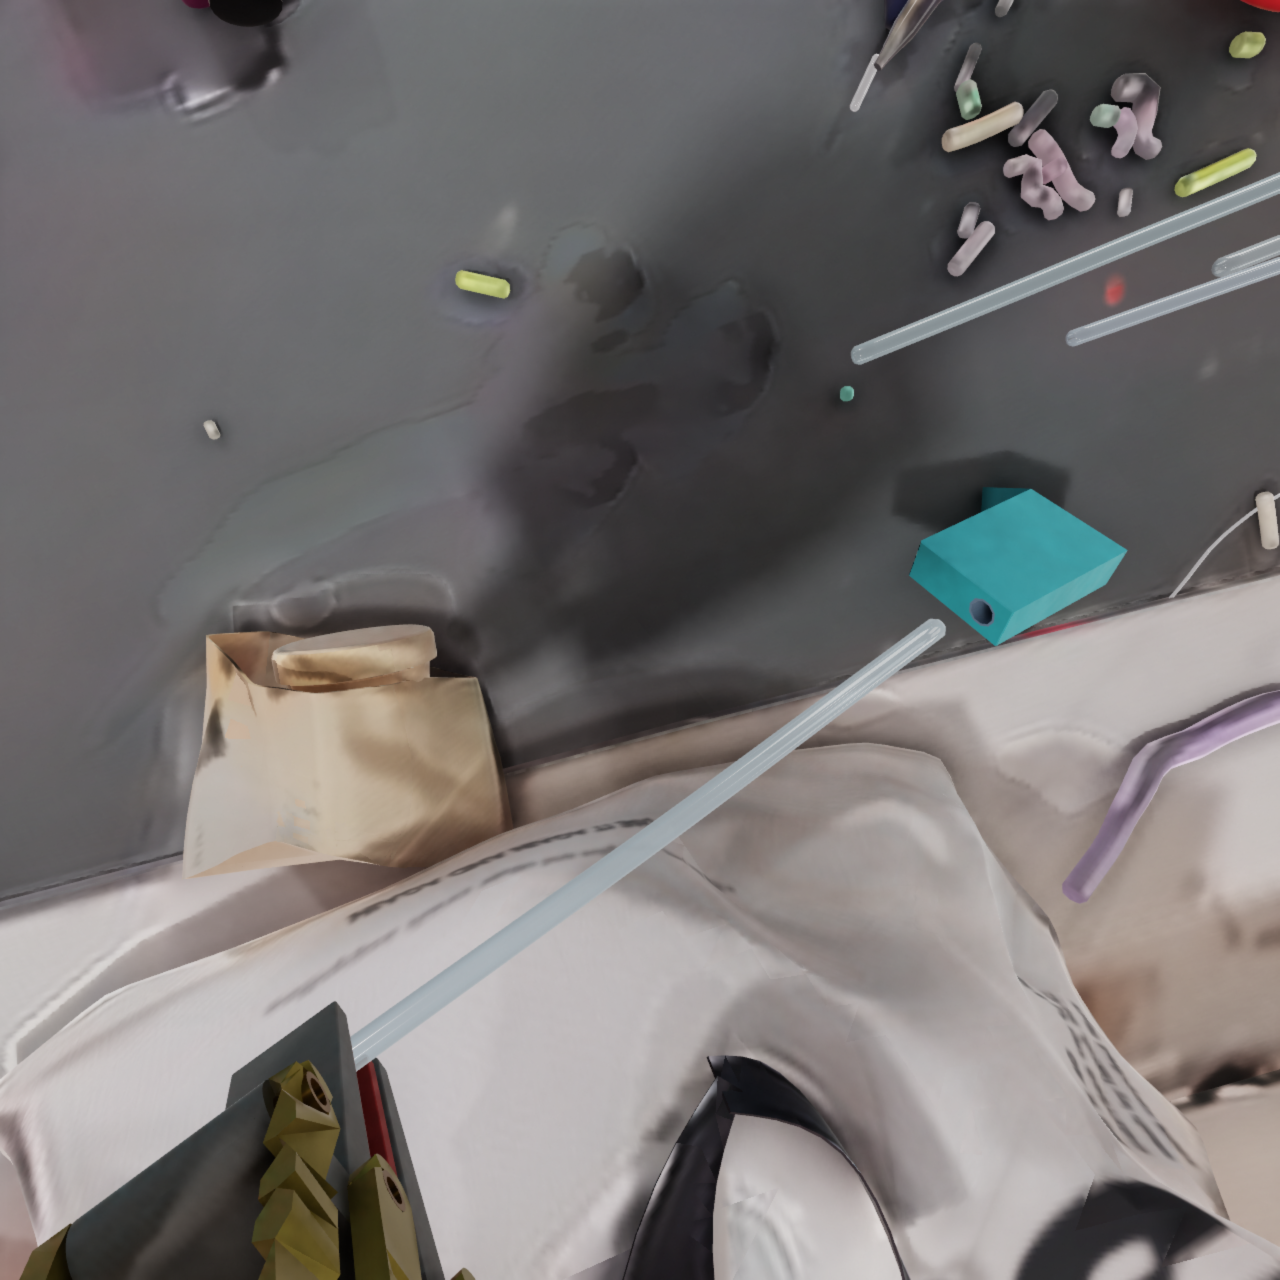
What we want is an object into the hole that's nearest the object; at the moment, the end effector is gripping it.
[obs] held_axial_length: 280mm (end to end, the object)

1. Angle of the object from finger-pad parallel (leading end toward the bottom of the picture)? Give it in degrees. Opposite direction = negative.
0

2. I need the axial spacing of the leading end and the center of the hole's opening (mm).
17 mm

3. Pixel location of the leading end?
(940, 624)

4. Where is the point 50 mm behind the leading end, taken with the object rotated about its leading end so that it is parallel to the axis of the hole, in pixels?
(812, 692)

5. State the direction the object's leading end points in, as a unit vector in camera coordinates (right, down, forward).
[0.80, -0.50, 0.34]

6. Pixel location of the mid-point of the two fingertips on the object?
(313, 1082)

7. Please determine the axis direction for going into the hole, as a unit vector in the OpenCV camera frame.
[0.86, -0.39, 0.32]

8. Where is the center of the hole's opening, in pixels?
(981, 612)

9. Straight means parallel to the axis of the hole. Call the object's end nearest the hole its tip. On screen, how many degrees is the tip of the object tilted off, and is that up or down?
7°, up

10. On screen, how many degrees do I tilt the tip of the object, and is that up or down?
7°, down

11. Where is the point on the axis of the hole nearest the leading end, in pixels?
(942, 633)

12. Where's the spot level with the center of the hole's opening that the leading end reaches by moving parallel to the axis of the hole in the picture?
(979, 603)

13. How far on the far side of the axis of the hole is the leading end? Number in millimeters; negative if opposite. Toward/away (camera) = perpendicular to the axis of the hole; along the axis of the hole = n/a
-1

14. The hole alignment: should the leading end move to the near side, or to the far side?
Far side

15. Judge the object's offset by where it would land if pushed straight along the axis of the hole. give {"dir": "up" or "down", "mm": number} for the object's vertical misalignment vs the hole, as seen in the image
{"dir": "up", "mm": 3}

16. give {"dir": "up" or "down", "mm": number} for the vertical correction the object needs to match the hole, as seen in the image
{"dir": "down", "mm": 3}

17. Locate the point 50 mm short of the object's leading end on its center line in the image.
(824, 711)
